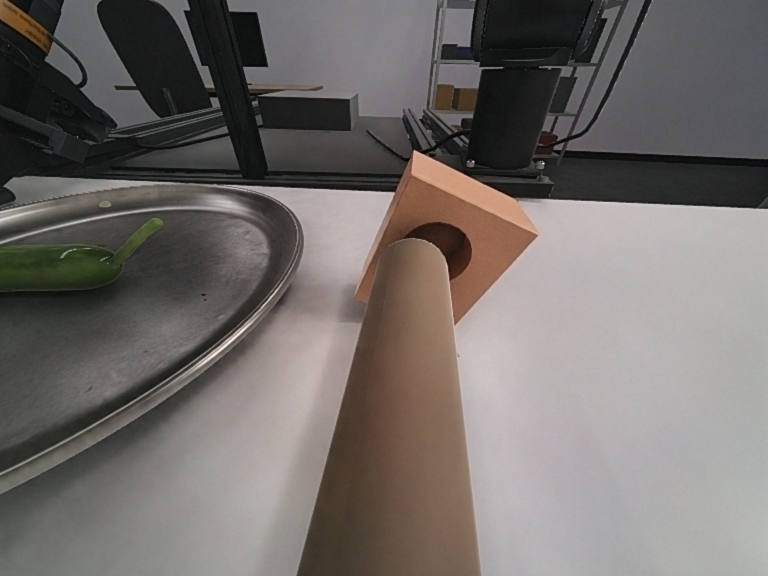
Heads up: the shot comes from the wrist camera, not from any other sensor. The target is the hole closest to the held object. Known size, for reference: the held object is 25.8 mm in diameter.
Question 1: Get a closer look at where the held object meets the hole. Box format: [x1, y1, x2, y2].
[290, 140, 690, 540]
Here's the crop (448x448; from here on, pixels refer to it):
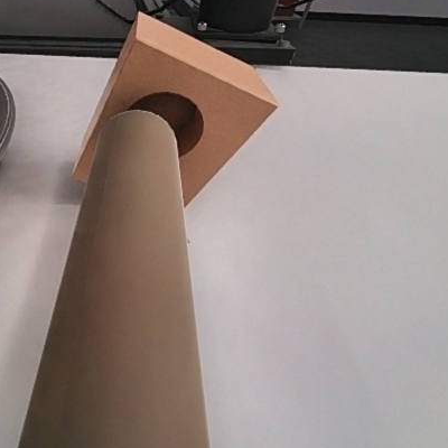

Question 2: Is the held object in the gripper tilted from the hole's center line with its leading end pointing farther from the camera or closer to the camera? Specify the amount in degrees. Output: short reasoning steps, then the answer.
If it were straight, the held object would be seen about 35° from end-on
It's seen about 34° from end-on
Its back end leans 35 - 34 = 1° closer to the camera, so its leading end points farther from the camera
Answer: 1 deg farther

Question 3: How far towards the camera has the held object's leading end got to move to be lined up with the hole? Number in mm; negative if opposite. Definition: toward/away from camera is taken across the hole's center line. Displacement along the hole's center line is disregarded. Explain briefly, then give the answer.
Leading end at [136, 141], hole at [161, 129]
Gap along the axis ≈ 9.0 mm
Pushed straight in, it lands at [137, 127]
Its miss has a component of 3.2 px closer to the camera
Scale that way ≈ 2.34 px/mm
Offset = 3.2 / 2.34 = 1.4 mm
Answer: -1.4

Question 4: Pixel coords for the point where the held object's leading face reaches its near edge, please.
[135, 107]

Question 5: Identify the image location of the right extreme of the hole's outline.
[203, 128]

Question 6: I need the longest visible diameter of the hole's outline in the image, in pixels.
83

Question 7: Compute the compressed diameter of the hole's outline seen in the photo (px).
69

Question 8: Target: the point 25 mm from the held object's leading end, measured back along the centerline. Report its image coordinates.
[132, 192]

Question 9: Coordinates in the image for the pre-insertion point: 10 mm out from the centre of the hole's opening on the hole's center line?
[162, 145]

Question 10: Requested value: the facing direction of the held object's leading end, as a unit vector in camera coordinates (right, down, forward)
[0.13, -0.63, 0.77]

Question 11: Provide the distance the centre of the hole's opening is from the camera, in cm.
10.8 cm

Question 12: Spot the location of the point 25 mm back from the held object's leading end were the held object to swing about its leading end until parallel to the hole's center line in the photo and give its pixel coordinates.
[133, 193]
